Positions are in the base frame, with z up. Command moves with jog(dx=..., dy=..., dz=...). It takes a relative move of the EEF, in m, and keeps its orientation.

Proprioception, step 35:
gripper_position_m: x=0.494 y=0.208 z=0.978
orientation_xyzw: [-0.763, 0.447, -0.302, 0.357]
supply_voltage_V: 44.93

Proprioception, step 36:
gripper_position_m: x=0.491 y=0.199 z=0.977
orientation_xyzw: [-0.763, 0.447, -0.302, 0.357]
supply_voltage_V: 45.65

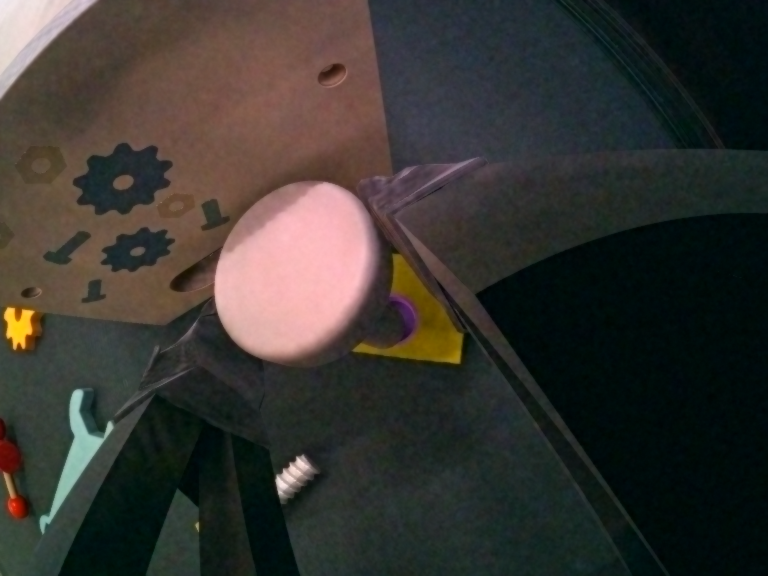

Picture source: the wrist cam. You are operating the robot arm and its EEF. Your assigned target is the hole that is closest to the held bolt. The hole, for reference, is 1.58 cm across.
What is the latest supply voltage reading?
45.65 V
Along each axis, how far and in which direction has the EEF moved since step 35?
x=-0.003 y=-0.009 z=-0.001
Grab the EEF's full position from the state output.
x=0.491 y=0.199 z=0.977
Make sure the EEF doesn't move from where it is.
jog(dx=0.000, dy=0.000, dz=0.000)
